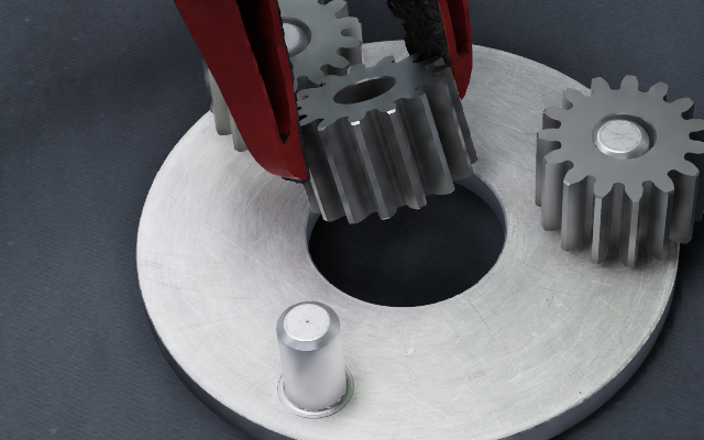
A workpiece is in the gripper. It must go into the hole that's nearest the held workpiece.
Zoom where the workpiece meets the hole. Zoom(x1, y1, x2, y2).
zoom(170, 0, 580, 410)
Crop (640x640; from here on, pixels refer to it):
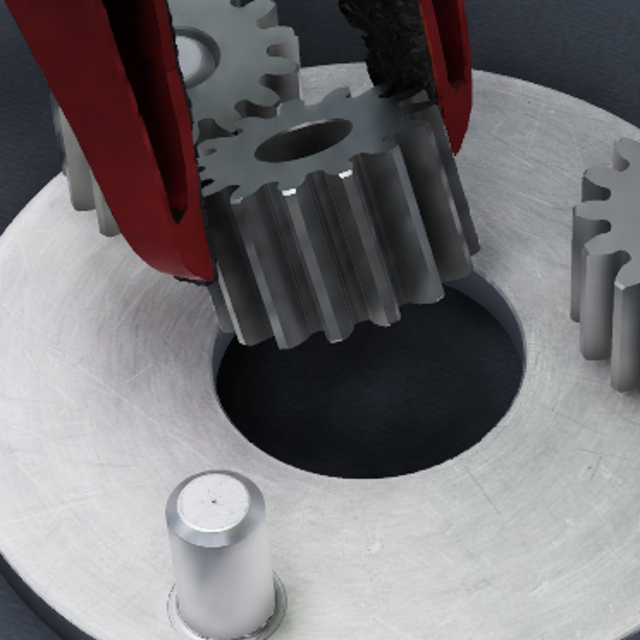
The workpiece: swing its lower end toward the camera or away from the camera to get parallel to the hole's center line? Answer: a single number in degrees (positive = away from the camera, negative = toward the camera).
26
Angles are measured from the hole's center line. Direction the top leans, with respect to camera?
Away from the camera.
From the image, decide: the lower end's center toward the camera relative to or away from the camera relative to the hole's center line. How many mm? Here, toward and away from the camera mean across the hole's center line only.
Toward, 3.2 mm
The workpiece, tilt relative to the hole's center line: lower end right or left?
Right
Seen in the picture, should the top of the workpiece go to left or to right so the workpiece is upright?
right
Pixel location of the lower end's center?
(350, 285)
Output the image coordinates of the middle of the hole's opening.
(367, 354)
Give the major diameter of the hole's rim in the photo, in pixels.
313 px
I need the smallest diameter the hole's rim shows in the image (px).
236 px
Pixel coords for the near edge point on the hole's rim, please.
(374, 477)
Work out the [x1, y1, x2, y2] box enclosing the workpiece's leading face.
[221, 224, 480, 349]
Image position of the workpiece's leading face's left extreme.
(220, 322)
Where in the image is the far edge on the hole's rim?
(360, 239)
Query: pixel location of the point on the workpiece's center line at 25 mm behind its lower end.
(303, 141)
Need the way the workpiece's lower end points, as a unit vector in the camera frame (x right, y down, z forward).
[0.29, 0.88, 0.38]
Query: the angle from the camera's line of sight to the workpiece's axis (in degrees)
69°
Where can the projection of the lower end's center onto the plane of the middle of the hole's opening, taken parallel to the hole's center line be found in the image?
(355, 370)
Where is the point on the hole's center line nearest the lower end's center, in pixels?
(362, 269)
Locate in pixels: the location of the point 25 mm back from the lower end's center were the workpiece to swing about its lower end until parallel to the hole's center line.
(343, 174)
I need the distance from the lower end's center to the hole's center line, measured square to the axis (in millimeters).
3.8 mm
